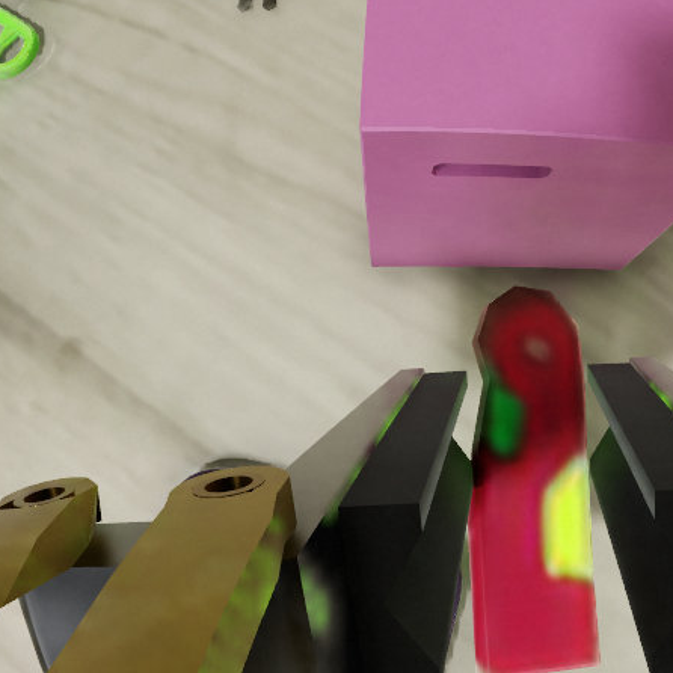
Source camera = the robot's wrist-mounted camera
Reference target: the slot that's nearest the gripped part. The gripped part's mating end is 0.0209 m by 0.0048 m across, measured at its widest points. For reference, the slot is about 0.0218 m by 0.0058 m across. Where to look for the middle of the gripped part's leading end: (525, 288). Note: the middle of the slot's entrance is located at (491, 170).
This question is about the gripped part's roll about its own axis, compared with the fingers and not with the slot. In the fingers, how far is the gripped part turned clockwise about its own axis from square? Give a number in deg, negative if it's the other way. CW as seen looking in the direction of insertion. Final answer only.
+20.9
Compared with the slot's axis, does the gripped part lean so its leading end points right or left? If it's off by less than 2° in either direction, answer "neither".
neither
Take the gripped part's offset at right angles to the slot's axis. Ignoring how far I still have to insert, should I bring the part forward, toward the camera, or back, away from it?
I should bring it forward.
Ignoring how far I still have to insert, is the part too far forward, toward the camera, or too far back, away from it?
It's too far back.
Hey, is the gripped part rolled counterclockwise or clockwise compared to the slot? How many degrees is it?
10.8° clockwise
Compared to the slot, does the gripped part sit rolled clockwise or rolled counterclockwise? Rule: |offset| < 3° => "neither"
Clockwise
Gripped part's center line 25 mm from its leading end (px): (531, 422)
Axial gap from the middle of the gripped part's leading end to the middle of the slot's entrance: 20.5 mm
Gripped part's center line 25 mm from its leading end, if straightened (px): (529, 422)
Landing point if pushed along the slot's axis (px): (522, 185)
